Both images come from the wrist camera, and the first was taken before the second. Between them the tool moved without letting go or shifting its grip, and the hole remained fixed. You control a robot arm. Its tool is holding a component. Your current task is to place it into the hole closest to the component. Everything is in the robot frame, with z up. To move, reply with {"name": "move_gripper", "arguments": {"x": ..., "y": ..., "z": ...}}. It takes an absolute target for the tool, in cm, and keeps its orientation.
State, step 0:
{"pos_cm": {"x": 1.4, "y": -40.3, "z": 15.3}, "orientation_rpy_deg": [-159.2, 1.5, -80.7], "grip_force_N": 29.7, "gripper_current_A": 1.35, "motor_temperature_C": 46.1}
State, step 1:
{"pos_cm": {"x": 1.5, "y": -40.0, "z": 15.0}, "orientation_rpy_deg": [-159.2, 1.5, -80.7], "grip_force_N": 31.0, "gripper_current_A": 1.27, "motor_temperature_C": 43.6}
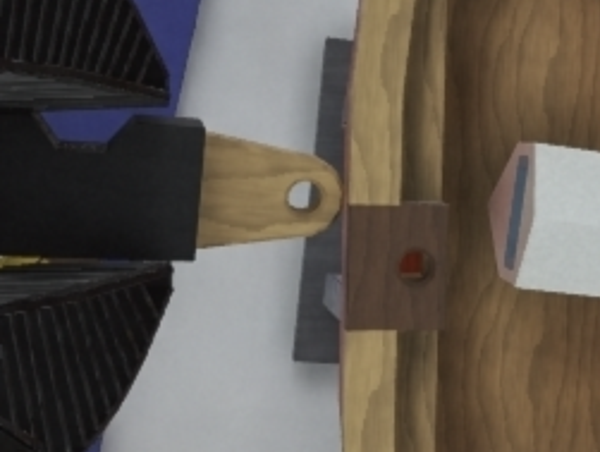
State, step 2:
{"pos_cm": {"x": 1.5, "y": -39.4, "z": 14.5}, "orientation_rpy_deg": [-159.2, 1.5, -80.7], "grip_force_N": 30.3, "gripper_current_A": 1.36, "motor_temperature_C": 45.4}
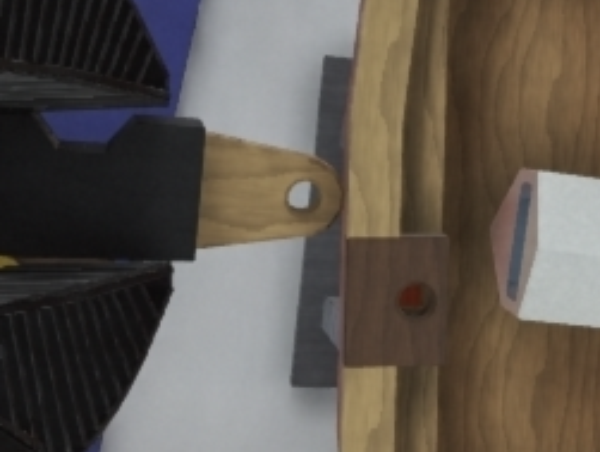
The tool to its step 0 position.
{"name": "move_gripper", "arguments": {"x": 1.4, "y": -40.3, "z": 15.3}}

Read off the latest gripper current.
1.36 A
